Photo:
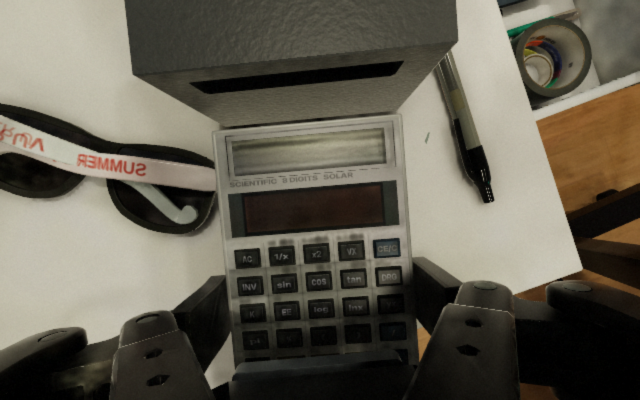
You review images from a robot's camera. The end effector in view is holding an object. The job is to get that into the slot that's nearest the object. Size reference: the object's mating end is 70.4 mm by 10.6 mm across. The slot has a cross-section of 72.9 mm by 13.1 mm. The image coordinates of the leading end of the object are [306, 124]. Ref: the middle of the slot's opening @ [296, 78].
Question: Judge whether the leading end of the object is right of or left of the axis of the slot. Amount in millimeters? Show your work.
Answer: Leading end at [306, 124], slot at [296, 78]
Gap along the axis ≈ 15.0 mm
Pushed straight in, it lands at [302, 85]
Its miss has a component of 5.4 px right
Scale that way ≈ 2.72 px/mm
Offset = 5.4 / 2.72 = 2.0 mm
Answer: Right, 2.0 mm
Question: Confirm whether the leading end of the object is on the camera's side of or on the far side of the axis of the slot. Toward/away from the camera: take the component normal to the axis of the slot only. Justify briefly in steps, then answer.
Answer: Leading end at [306, 124], slot at [296, 78]
Gap along the axis ≈ 15.0 mm
Pushed straight in, it lands at [302, 85]
Its miss has a component of 6.7 px away from the camera
Scale that way ≈ 0.98 px/mm
Offset = 6.7 / 0.98 = 6.8 mm
Answer: Far side
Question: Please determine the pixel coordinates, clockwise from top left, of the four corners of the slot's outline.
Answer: [188, 82], [404, 60], [395, 75], [204, 94]
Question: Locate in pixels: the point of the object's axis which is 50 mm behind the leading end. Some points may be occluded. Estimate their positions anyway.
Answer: [317, 254]
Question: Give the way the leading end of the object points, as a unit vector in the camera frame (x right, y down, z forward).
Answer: [-0.08, -1.00, -0.04]
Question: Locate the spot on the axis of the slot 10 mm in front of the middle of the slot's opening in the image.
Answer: [299, 107]
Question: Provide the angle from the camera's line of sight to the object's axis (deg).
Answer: 78°
